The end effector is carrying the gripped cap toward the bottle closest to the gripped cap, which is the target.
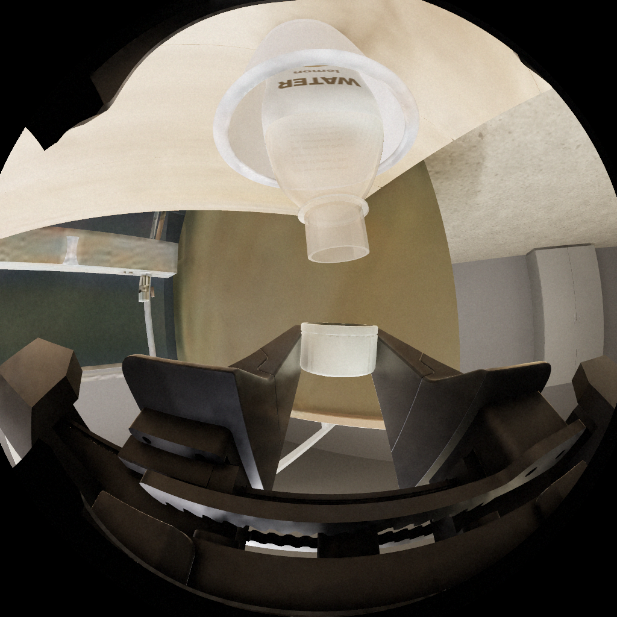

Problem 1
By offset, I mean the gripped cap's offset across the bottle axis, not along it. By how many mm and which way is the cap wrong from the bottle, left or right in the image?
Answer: 2 mm left

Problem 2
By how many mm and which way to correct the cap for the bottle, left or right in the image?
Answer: 2 mm right

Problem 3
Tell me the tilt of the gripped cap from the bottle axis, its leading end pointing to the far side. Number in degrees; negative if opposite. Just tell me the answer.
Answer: -1

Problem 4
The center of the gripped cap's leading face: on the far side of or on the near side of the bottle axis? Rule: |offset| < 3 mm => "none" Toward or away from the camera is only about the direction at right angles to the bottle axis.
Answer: Far side

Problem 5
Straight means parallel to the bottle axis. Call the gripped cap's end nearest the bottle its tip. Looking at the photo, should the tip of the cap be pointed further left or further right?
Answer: It should be pointed further left.

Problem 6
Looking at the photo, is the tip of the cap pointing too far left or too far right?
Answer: It's pointing too far right.
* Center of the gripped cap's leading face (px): (339, 324)
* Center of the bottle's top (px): (338, 255)
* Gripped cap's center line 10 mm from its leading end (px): (338, 347)
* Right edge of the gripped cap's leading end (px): (377, 325)
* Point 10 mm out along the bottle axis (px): (341, 279)
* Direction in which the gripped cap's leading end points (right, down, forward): [0.04, -1.00, 0.03]

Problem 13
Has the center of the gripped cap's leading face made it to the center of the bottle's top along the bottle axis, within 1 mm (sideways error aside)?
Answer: No
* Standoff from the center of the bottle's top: 27 mm
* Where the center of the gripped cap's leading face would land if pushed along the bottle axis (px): (333, 260)
